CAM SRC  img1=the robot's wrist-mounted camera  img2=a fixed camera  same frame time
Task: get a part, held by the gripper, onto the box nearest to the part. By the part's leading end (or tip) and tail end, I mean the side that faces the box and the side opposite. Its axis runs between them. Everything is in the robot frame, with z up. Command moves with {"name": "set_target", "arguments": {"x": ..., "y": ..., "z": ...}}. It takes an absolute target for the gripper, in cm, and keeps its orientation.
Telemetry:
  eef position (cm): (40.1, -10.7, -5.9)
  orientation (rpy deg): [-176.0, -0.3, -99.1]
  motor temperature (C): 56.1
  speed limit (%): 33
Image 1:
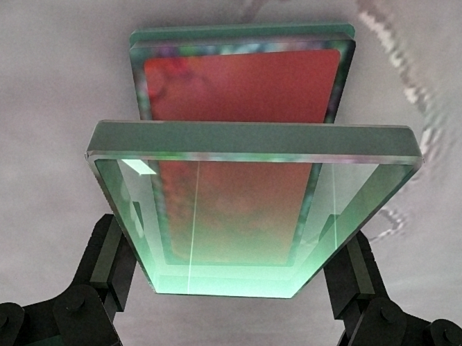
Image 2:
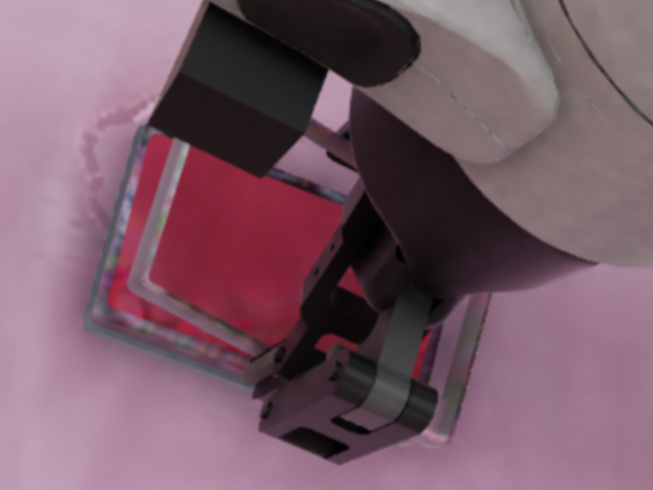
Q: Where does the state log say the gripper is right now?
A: (40.1, -10.7, -5.9)
